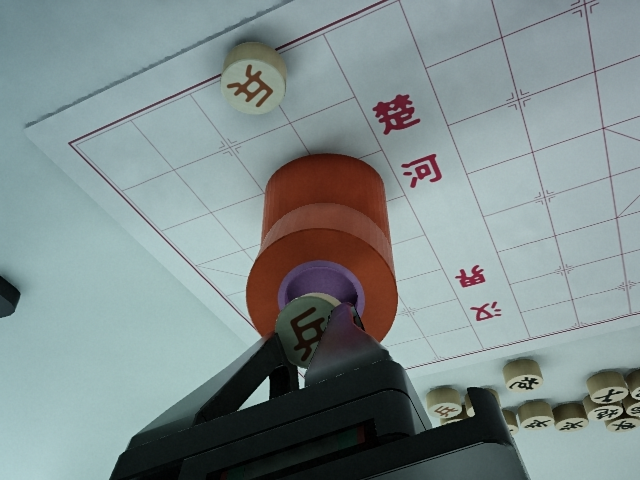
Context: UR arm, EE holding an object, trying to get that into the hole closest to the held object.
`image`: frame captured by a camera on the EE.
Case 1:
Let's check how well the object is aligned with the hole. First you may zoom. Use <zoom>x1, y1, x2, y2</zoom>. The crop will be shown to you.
<zoom>240, 240, 390, 390</zoom>
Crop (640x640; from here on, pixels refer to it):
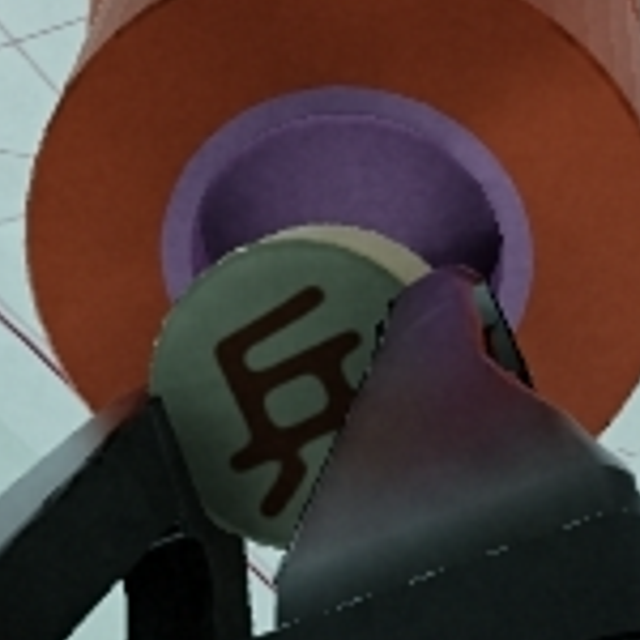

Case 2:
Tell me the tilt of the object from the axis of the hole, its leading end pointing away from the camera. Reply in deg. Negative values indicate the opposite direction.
+19

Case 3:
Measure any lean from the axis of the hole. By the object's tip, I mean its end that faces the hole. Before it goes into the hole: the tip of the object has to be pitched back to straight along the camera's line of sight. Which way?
Toward the lens

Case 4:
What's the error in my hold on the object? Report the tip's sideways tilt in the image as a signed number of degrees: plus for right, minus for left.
10°

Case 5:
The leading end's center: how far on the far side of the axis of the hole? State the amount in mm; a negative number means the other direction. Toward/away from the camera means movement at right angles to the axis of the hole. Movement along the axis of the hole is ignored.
+3
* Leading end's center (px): [331, 372]
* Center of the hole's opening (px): [346, 258]
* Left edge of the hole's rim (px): [190, 236]
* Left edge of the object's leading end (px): [188, 346]
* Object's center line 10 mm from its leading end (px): [306, 391]
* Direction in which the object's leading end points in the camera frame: [0.20, 0.00, 0.98]
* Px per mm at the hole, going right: 11.4
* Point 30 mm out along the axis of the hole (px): [321, 432]
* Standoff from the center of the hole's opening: 14 mm
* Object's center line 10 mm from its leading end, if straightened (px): [323, 433]
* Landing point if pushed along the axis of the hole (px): [343, 293]
